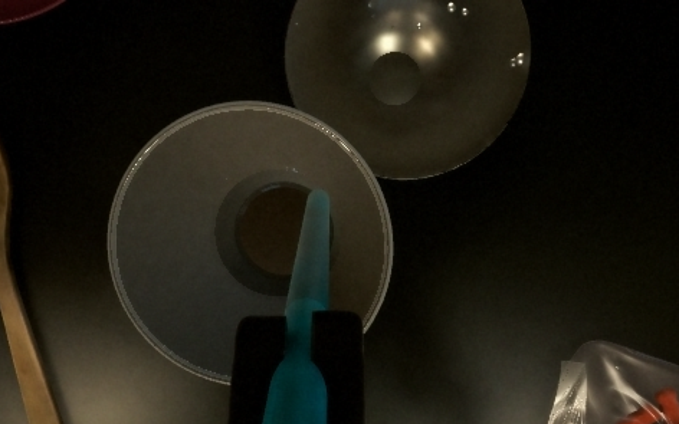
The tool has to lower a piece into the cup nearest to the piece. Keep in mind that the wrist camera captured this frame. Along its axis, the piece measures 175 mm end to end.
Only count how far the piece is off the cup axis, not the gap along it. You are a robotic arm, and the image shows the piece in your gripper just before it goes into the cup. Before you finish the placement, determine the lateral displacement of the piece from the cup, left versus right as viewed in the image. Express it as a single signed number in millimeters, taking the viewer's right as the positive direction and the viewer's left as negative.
+24 mm
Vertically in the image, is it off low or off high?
High
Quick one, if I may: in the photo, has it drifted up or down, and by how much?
Up, 17 mm
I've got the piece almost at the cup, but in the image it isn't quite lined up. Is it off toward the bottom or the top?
top
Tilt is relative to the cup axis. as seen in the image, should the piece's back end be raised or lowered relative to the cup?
it should be raised.
